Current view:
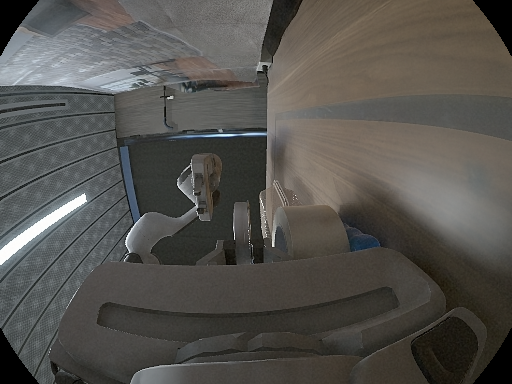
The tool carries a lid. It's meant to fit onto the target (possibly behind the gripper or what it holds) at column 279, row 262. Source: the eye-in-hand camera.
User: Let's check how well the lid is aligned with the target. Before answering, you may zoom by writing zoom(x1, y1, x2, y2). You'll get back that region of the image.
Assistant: zoom(110, 50, 390, 330)
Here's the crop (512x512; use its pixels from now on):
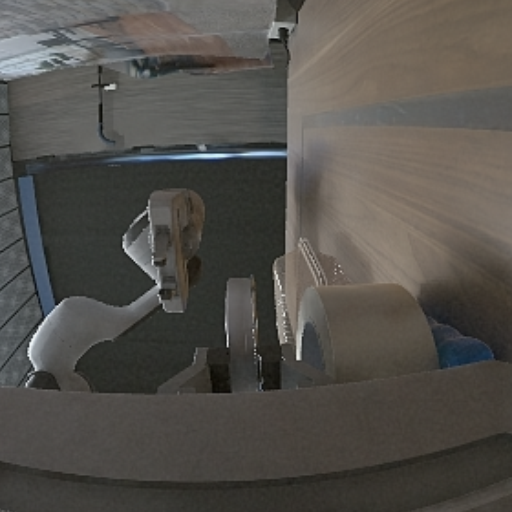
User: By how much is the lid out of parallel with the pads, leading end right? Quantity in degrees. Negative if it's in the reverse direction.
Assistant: 89.6
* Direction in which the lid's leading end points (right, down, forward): [1.00, -0.04, 0.07]
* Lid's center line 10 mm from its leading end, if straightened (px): (239, 353)
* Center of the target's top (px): (310, 389)
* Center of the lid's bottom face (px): (257, 352)
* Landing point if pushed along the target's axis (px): (309, 350)
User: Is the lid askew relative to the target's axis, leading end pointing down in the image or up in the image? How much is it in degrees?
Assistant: Up, 1.0°
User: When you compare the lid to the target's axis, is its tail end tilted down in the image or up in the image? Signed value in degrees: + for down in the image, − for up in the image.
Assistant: 1.0
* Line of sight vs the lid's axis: 88.2°
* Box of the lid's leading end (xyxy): [253, 274, 263, 430]
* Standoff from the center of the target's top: 29 mm
